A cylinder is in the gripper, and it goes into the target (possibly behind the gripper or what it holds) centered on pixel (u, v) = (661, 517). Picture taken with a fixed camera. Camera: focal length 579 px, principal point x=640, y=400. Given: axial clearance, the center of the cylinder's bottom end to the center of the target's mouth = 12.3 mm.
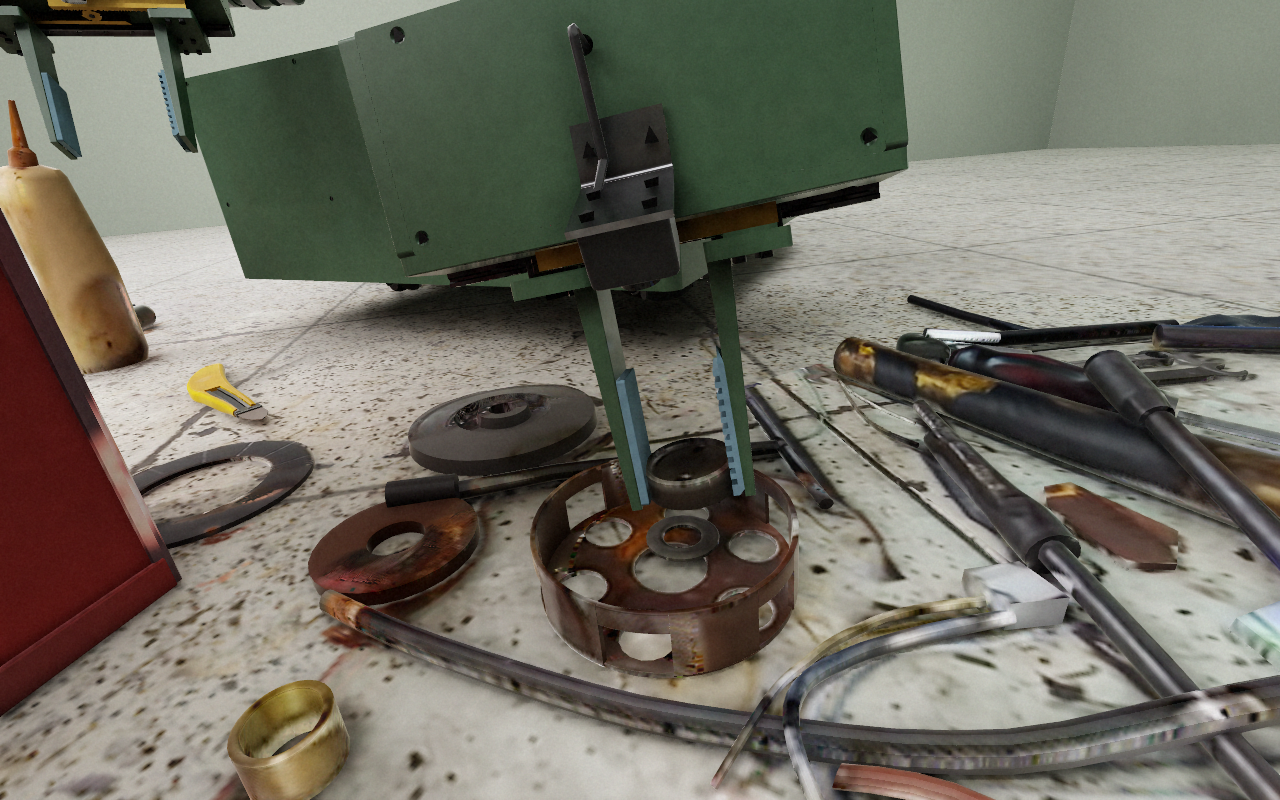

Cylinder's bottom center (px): x=693, y=485
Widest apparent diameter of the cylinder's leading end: 90 px
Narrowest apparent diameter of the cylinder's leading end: 45 px
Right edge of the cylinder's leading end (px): x=738, y=477
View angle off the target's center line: 55°
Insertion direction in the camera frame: [0.08, 0.92, 0.40]
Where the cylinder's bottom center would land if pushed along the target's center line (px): x=695, y=513
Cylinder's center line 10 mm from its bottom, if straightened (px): x=692, y=461

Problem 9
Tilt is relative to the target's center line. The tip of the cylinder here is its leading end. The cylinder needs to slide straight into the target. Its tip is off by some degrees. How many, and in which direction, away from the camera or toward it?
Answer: 2 degrees, toward the camera.

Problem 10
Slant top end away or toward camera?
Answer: toward

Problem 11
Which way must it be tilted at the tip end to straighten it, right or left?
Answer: left

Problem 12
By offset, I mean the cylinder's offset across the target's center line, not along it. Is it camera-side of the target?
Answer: No.
